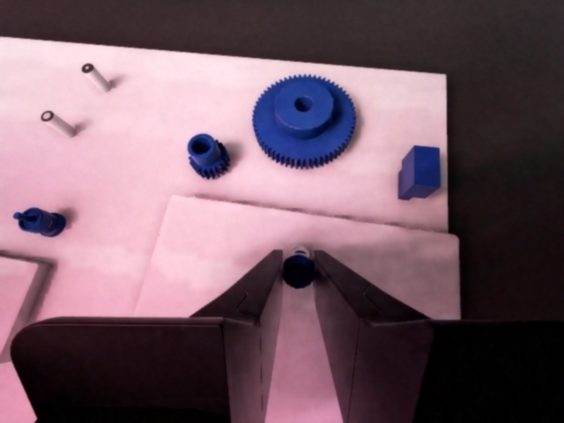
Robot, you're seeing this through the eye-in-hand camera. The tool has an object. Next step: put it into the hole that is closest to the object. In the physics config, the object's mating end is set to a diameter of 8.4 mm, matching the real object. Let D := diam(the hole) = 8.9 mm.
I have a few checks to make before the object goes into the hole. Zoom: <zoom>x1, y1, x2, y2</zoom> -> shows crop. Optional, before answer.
<zoom>250, 200, 350, 300</zoom>
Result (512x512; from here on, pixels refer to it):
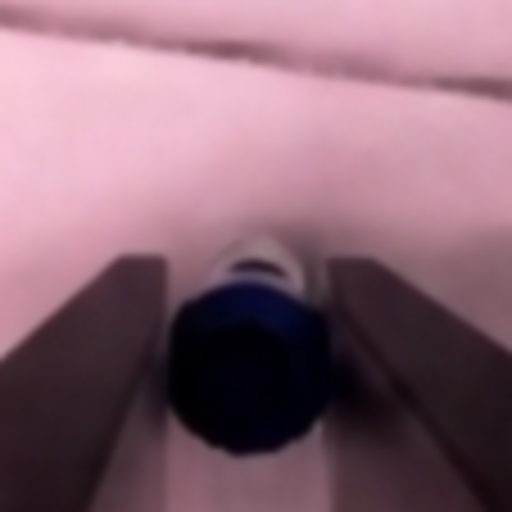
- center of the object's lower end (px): (251, 308)
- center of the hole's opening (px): (256, 284)
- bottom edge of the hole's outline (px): (257, 332)
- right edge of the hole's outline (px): (303, 284)
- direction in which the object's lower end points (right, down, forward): [0.07, 0.04, 1.00]
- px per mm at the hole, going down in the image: 10.4
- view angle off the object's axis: 8°
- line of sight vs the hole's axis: 8°
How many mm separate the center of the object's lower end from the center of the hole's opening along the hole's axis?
Hard to tell from nearly end-on: roughly 0 to 10 mm. A side view would help.
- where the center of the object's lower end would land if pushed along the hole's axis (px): (251, 310)
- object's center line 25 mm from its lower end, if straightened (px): (253, 270)
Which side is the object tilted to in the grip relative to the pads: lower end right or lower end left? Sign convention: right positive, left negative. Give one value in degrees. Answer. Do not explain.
4
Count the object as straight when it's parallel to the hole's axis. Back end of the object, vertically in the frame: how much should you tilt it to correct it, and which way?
15°, up
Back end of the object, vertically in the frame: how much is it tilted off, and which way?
15°, down
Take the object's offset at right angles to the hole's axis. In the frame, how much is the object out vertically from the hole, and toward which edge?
3 mm, toward the bottom edge
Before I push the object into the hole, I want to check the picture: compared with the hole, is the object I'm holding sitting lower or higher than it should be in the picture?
lower
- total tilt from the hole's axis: 15°
